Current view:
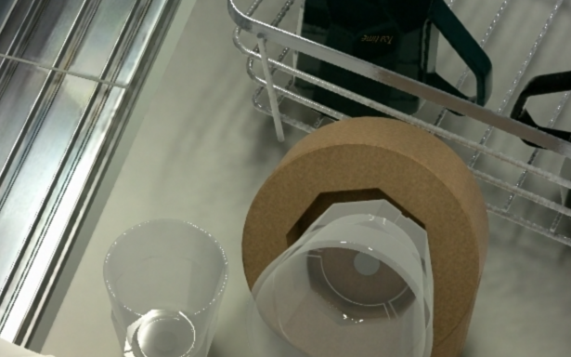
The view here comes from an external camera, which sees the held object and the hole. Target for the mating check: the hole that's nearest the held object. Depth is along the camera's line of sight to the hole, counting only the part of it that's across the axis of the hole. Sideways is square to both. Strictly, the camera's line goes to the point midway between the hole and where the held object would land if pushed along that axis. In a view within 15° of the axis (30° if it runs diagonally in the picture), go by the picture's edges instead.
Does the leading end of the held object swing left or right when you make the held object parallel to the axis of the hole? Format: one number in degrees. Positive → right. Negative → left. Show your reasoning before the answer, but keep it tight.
Leading end at (367, 260)
50 mm back along its center line: (351, 298)
If it were straight, that would be at (350, 296)
The difference has a component of 2.4 px right
At about 2.15 px/mm, that's 2.4 / 2.15 = 1.1 mm
Its rear end leans asin(1.1 / 50) = 1° that way, so its leading end points left
=> 1
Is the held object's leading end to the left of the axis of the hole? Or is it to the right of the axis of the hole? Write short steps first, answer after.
Leading end at (367, 260), hole at (358, 257)
Gap along the axis ≈ 2.4 mm
Pushed straight in, it lands at (368, 258)
Its miss has a component of 9.4 px right
Scale that way ≈ 2.03 px/mm
Offset = 9.4 / 2.03 = 4.6 mm
=> Right
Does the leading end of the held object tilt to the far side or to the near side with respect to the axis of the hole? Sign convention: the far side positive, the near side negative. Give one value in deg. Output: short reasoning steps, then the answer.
If it were straight, the held object would be seen about 22° from end-on
It's seen about 23° from end-on
Its rear end leans 23 - 22 = 1° to the far side, so its leading end points to the near side
=> -1
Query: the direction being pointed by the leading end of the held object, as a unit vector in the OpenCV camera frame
[0.18, -0.29, 0.94]
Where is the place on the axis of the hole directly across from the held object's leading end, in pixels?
(357, 259)
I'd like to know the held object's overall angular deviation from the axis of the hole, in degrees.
2
